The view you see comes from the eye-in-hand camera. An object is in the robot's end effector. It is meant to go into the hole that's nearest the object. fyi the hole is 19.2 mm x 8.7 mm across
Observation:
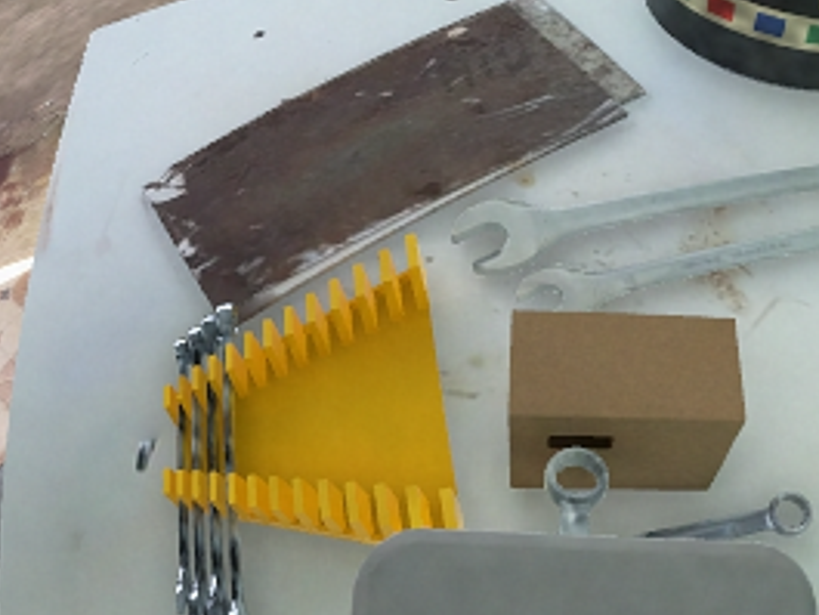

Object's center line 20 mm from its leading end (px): [574, 513]
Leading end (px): [577, 452]
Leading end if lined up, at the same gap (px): [580, 452]
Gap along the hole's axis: 3.1 mm
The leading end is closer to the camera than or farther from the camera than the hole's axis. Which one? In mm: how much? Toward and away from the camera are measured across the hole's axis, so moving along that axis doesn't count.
Farther, 0.1 mm
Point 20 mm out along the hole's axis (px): [580, 507]
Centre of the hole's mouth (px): [580, 442]
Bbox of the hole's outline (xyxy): [546, 435, 614, 449]
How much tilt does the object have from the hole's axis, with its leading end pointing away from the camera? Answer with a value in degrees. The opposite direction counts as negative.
8
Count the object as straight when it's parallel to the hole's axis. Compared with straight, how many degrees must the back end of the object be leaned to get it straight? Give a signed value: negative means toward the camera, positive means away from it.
+8°
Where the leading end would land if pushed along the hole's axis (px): [577, 442]
